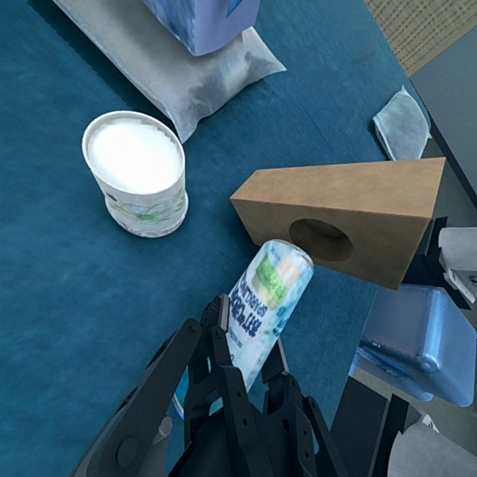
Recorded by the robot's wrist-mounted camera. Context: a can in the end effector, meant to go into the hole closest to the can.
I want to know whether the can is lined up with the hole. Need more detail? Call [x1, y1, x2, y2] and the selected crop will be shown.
[180, 180, 380, 380]
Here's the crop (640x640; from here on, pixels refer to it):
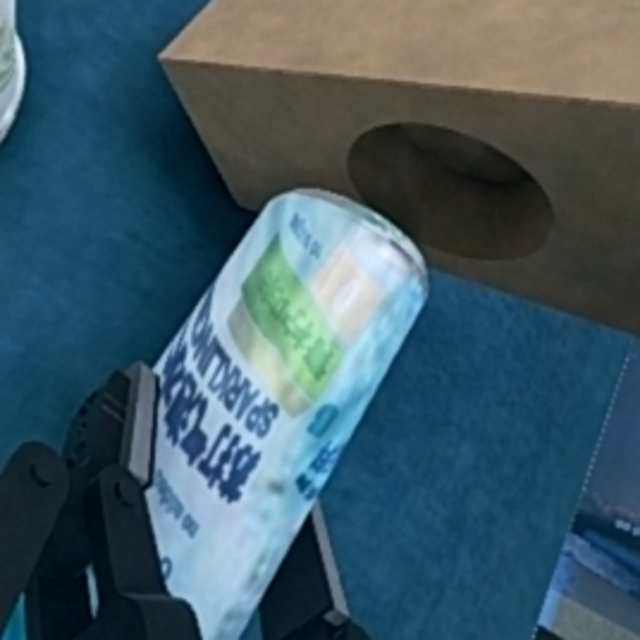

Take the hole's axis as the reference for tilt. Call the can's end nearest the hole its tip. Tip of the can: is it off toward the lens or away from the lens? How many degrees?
Toward the lens, 6°

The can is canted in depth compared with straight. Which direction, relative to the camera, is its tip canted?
Toward the camera

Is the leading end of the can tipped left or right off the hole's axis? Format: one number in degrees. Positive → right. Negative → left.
0

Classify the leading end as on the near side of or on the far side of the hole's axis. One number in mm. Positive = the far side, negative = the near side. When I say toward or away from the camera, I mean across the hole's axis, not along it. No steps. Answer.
23.8

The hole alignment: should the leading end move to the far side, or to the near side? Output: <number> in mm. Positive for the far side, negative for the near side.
-23.8
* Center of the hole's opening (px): (438, 196)
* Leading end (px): (351, 235)
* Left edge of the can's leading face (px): (285, 197)
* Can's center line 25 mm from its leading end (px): (311, 299)
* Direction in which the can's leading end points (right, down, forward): [0.58, -0.77, 0.28]
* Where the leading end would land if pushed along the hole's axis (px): (368, 208)
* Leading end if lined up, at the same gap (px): (421, 227)
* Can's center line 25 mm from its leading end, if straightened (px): (312, 297)
